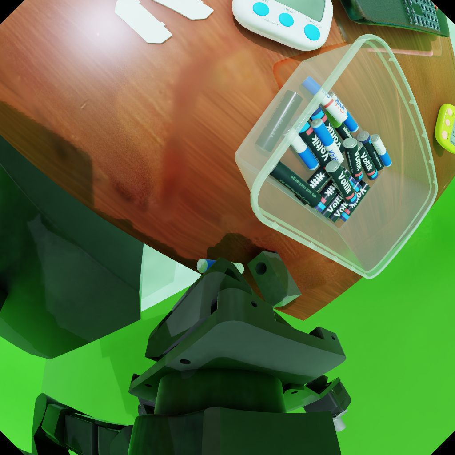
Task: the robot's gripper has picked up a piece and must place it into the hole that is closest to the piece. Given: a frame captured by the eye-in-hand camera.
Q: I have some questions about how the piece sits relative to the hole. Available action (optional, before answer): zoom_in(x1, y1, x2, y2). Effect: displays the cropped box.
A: zoom_in(210, 220, 310, 320)
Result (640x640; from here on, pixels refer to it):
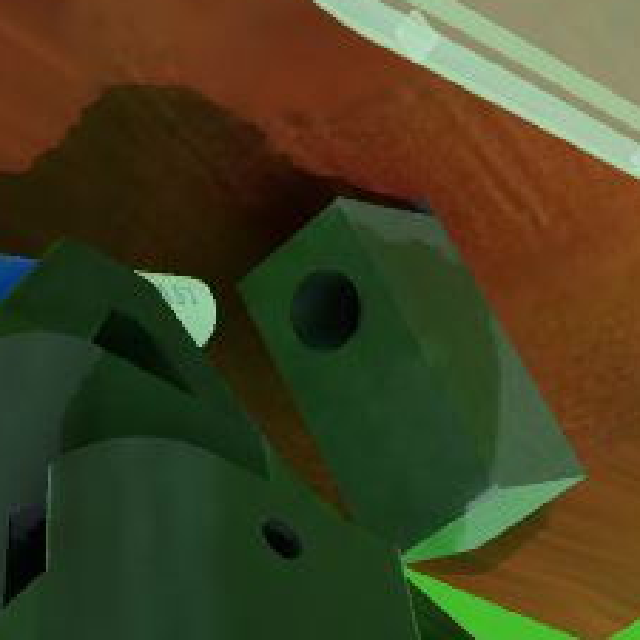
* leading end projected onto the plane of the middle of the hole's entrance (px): (302, 324)

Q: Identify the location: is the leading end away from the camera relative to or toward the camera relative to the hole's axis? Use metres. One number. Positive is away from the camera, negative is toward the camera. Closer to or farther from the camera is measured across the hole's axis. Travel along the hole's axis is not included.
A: +0.0039

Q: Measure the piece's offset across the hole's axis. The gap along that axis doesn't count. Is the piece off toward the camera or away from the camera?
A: away from the camera
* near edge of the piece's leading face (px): (218, 317)
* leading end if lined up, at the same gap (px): (212, 300)
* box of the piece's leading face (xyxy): [160, 277, 218, 352]

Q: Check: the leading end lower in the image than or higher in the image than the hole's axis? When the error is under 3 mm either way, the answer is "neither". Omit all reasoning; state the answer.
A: neither

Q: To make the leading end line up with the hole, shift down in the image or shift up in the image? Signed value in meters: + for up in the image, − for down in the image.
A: +0.0023
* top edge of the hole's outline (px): (328, 268)
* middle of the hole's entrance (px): (324, 310)
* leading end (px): (189, 315)
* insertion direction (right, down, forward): [0.68, 0.20, 0.70]
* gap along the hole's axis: 0.0270 m
